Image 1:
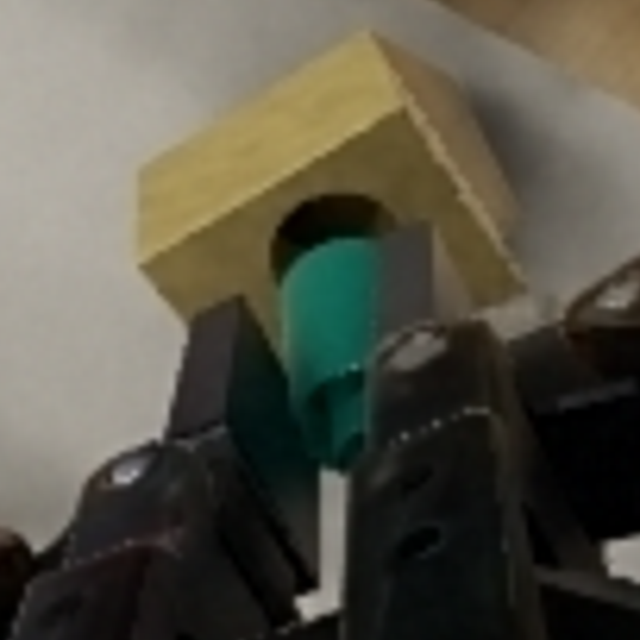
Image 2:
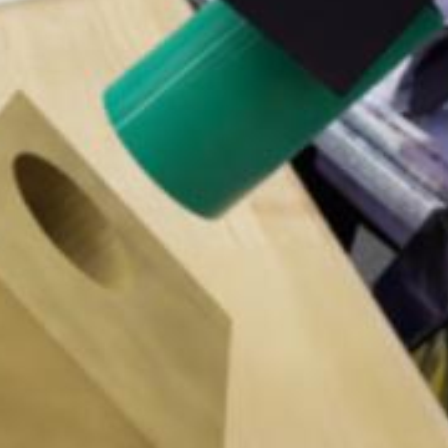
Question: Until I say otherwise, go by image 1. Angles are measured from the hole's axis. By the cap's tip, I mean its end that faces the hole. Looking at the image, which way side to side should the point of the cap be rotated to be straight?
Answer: Left
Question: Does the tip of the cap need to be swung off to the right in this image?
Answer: No.
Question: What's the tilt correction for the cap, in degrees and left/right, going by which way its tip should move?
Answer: 4° left
